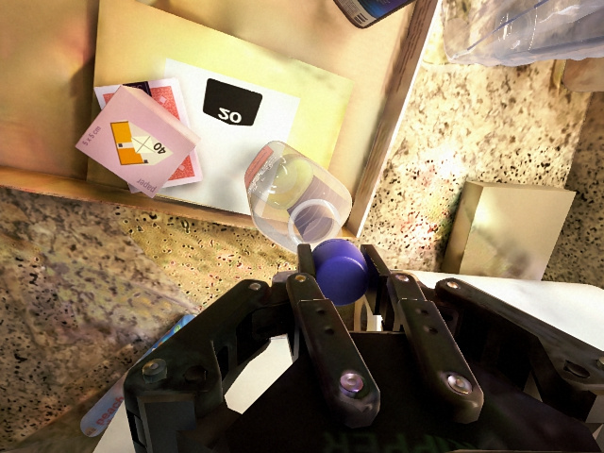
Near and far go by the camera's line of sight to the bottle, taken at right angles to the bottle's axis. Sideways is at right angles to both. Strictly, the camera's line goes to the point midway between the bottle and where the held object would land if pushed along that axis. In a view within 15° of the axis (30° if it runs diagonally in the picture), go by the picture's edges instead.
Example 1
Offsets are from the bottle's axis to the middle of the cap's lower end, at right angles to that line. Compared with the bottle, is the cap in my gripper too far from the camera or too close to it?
It's too far from the camera.

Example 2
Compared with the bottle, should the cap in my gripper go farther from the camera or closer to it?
It should go closer to the camera.

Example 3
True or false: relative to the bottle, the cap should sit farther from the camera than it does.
False

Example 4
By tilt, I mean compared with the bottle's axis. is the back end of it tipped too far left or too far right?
left

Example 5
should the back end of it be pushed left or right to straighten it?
right

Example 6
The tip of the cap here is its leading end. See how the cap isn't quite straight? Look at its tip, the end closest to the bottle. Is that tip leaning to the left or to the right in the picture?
Right
